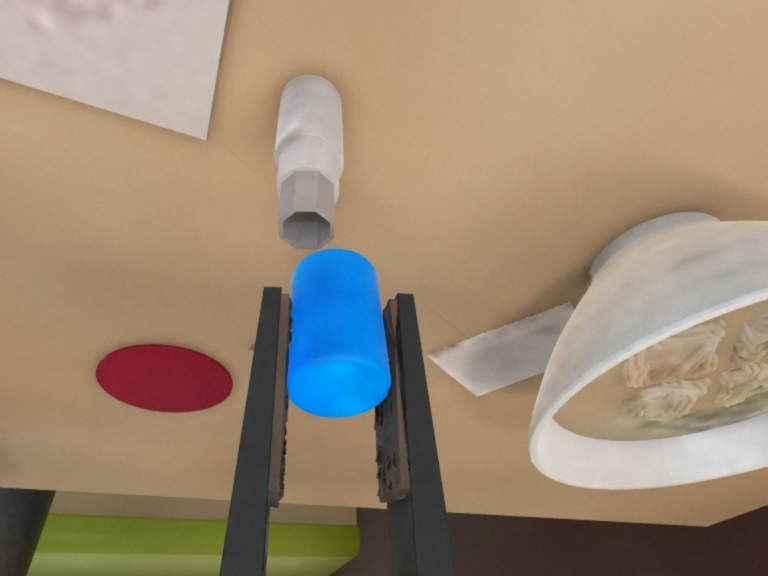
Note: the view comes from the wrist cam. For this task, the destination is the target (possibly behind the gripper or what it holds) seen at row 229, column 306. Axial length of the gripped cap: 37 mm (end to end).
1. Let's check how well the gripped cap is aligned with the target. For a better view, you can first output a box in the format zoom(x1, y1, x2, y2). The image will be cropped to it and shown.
zoom(150, 80, 540, 470)
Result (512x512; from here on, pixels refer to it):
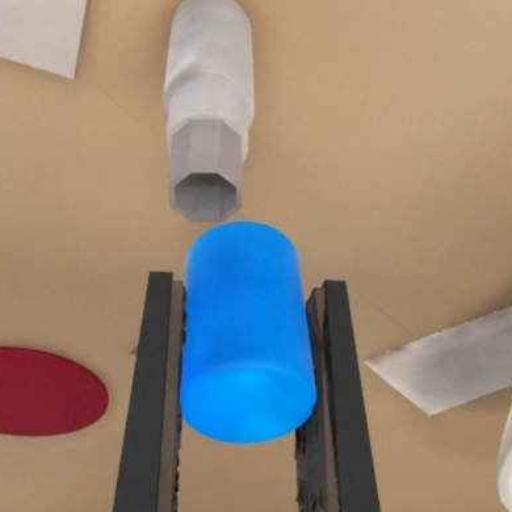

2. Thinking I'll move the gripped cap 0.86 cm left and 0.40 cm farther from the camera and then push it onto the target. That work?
Not yet. Swing the gripped cap's tail end 6° farther from the camera, pivoting on its leading end. Then make that move, and guide it straight on.

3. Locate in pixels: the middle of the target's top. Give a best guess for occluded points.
(205, 196)

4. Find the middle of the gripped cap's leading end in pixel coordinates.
(242, 264)

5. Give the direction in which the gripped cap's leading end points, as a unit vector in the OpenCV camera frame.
[-0.10, -0.68, 0.72]

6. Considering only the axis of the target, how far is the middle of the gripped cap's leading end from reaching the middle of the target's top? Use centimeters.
2.56 cm

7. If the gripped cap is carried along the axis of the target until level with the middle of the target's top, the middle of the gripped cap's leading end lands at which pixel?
(241, 185)

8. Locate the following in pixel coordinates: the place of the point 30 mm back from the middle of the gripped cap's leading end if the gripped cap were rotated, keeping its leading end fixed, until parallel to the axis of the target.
(244, 385)

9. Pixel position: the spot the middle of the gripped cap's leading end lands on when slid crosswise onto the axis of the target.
(202, 275)
